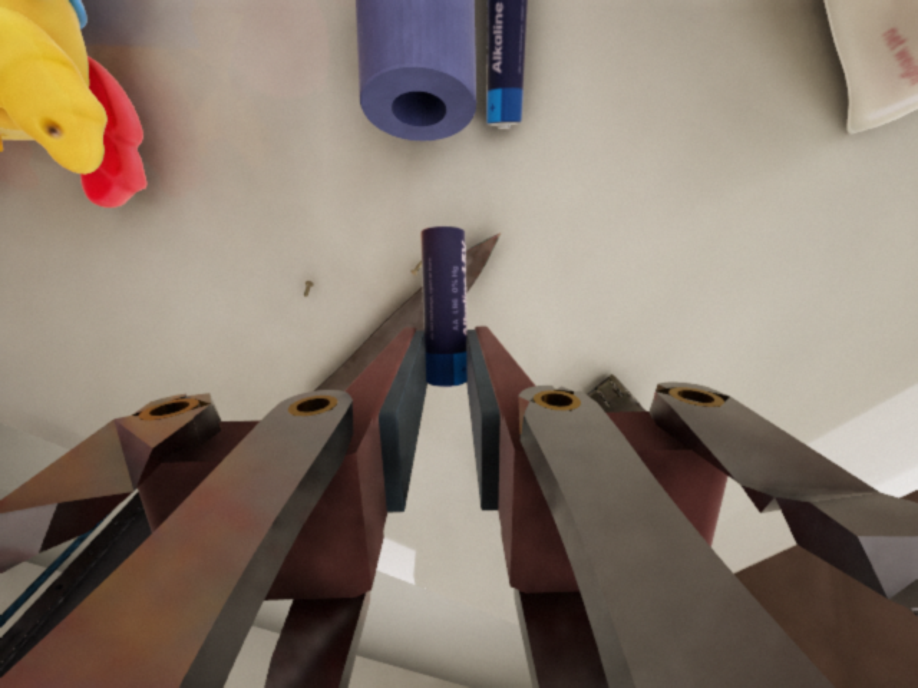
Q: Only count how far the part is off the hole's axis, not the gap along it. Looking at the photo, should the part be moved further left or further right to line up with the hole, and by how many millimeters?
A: Further left, 6.3 mm
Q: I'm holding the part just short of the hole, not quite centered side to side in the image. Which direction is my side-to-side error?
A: Rightward.
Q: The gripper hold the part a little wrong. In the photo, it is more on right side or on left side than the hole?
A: Right side
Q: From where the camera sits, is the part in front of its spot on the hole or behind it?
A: behind
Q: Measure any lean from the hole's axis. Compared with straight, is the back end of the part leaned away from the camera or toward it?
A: Away from the camera
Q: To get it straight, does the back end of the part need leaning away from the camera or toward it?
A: Toward the camera
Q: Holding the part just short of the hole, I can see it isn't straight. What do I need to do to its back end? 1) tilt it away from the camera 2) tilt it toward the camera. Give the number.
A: 2
